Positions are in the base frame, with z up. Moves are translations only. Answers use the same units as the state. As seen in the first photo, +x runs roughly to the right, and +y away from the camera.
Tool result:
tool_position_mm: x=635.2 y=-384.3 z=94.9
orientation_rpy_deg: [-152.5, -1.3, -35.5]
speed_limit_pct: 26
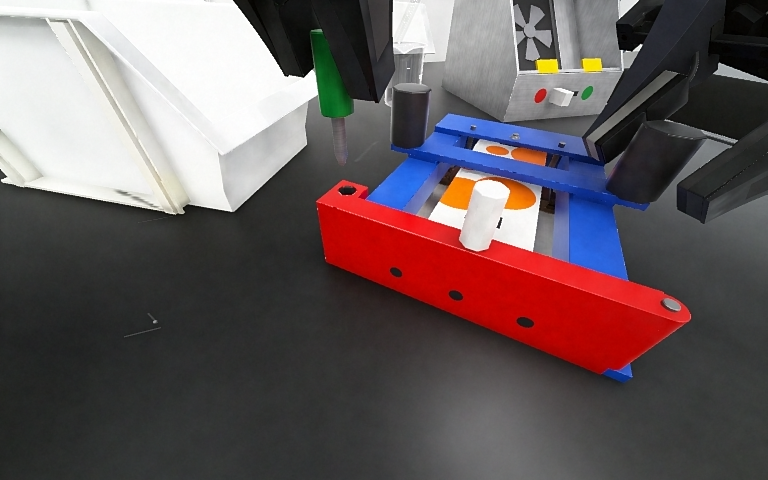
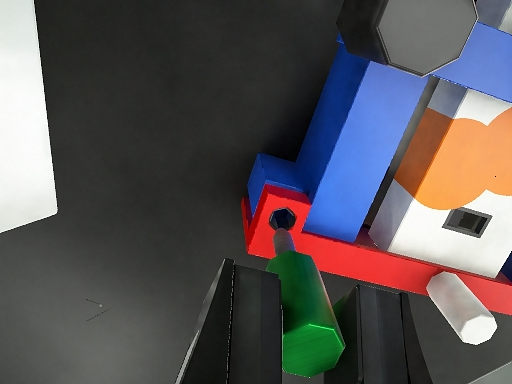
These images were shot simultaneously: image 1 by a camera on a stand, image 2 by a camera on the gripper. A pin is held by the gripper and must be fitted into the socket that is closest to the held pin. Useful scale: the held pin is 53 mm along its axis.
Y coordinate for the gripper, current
-384.3 mm
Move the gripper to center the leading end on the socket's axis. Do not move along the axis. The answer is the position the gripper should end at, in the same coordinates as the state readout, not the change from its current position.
x=636.9 y=-387.4 z=94.9
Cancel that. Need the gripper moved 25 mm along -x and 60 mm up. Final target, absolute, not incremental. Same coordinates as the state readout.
x=610.2 y=-384.3 z=154.9
